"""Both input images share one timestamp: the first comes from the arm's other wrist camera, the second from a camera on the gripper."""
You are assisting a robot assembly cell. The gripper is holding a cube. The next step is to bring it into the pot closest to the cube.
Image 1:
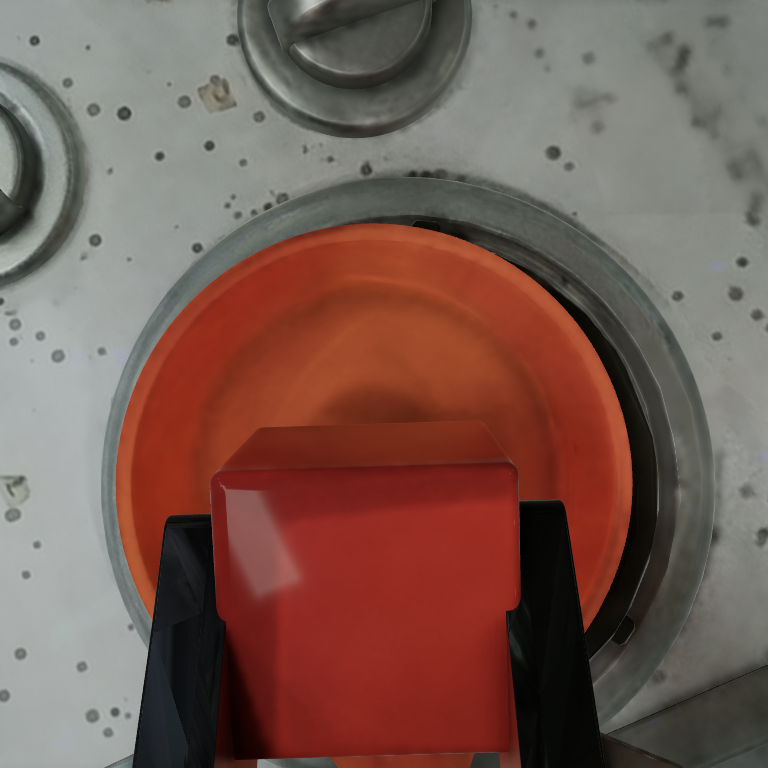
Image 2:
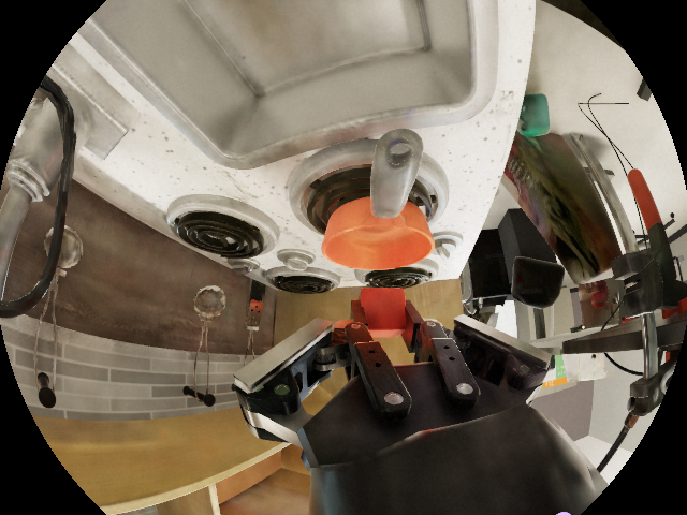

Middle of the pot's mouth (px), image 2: (378, 252)
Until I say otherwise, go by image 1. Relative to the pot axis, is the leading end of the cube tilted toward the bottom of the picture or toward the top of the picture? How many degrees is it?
Up, 8°
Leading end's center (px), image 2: (379, 294)
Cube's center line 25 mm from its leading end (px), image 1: (369, 602)
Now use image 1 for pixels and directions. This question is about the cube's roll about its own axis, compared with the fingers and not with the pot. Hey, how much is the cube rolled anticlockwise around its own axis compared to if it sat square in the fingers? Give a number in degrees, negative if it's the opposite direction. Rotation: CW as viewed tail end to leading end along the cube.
-1
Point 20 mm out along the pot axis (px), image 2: (379, 276)
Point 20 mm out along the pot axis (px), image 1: (369, 494)
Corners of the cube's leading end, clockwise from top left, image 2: (361, 286), (404, 287), (394, 301), (356, 300)
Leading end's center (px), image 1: (373, 533)
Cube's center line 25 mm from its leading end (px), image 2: (380, 328)
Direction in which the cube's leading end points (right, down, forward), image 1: [0.01, -0.11, 0.99]
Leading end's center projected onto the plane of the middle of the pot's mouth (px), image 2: (378, 250)
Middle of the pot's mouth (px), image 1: (372, 483)
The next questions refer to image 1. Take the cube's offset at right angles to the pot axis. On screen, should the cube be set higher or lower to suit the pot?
higher
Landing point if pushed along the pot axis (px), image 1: (377, 503)
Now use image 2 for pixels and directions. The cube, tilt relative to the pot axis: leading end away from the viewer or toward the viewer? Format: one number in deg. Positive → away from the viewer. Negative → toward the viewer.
8
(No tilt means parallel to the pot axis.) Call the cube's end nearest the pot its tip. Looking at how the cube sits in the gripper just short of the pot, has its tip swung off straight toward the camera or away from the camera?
Its tip has swung 8° away from the camera.
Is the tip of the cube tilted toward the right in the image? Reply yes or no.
no
